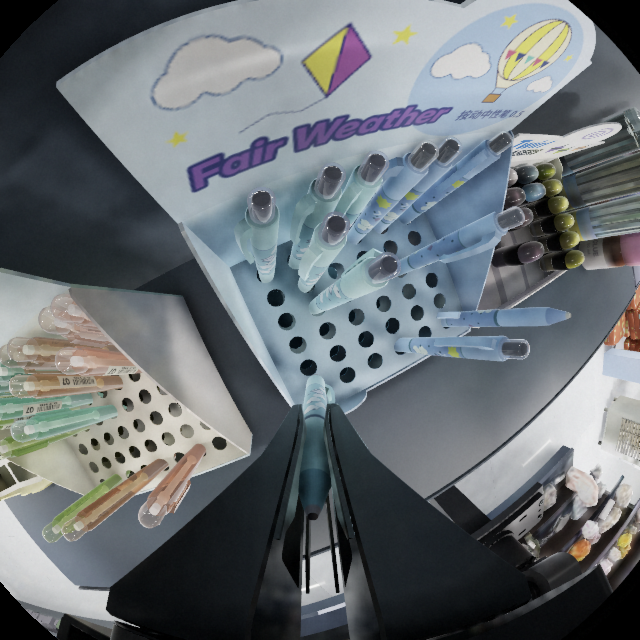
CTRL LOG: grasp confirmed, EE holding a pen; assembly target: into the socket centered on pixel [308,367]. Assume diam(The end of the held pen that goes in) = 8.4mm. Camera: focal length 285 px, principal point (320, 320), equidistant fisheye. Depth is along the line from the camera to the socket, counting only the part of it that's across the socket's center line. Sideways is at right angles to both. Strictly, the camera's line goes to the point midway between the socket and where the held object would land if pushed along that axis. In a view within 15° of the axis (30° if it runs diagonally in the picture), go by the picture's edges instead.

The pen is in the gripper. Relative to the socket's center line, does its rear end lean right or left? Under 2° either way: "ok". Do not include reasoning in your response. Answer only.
Left
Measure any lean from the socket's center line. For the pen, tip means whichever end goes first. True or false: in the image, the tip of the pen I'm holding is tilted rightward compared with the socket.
True
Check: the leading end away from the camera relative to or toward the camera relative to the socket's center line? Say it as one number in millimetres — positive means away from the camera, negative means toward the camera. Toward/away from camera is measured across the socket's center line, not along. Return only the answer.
+9.1
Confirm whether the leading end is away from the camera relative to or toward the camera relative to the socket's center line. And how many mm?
9.1 mm away
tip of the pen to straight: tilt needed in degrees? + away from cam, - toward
-7°
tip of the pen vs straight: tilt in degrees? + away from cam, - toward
+7°
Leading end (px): (315, 379)
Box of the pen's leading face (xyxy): [309, 373, 321, 385]
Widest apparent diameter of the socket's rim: 17 px
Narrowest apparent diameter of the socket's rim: 17 px
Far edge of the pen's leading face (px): (318, 384)
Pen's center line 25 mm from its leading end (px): (315, 388)
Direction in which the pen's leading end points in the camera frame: [-0.01, 0.00, 1.00]
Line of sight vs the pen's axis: 12°
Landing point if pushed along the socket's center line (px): (315, 378)
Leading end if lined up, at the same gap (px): (308, 368)
